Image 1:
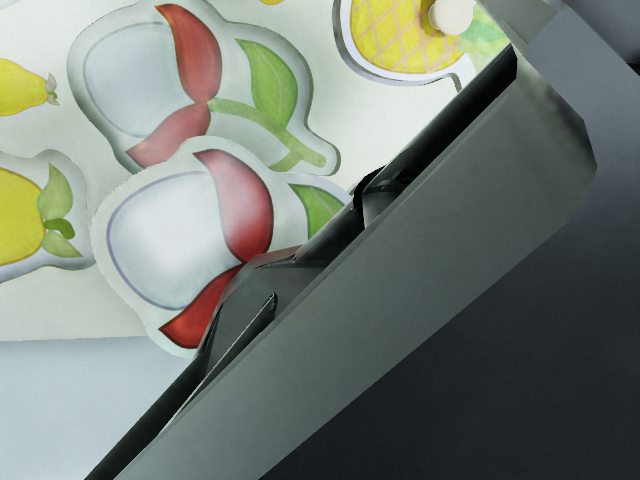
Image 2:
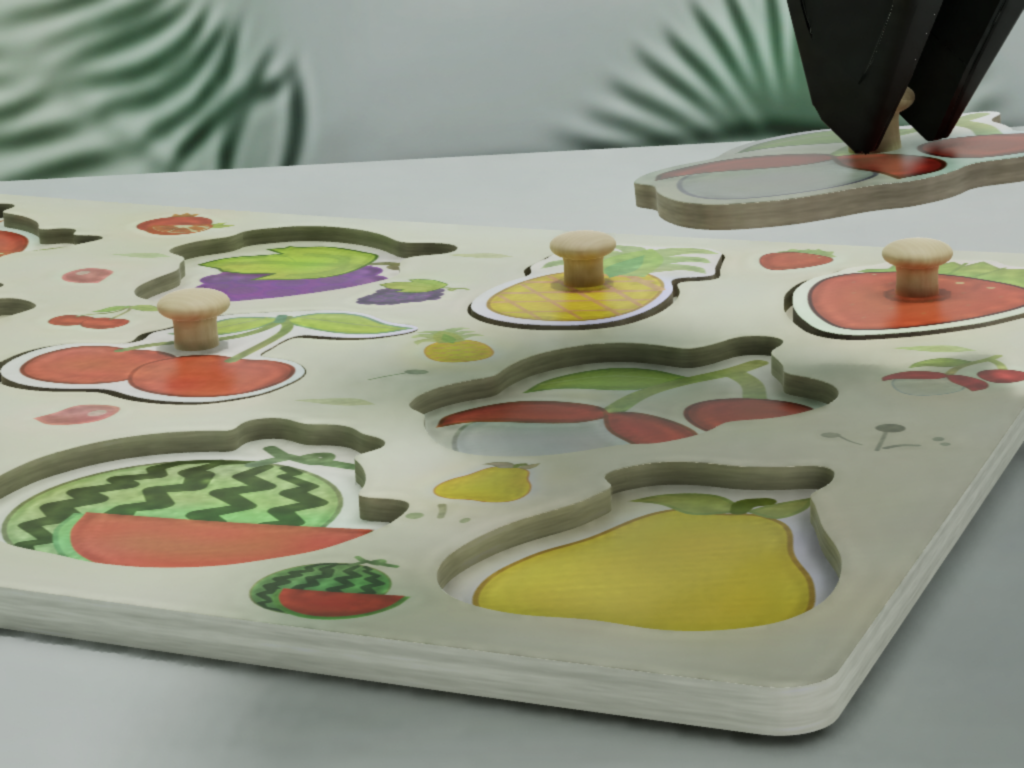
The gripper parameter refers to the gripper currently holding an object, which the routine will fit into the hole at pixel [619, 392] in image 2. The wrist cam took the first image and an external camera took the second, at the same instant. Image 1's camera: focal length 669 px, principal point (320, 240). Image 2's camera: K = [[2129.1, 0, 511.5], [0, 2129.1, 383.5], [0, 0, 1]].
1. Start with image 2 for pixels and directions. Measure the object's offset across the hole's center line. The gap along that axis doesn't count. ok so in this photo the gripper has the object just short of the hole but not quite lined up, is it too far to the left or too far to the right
too far to the right
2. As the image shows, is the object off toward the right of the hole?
Yes
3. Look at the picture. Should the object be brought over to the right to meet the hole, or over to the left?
left
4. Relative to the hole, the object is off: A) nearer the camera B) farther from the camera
A
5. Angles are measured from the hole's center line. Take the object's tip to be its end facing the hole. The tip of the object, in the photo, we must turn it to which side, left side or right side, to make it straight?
left
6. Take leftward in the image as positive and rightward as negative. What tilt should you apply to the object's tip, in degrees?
5°
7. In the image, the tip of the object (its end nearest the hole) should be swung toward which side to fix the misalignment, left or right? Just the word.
left
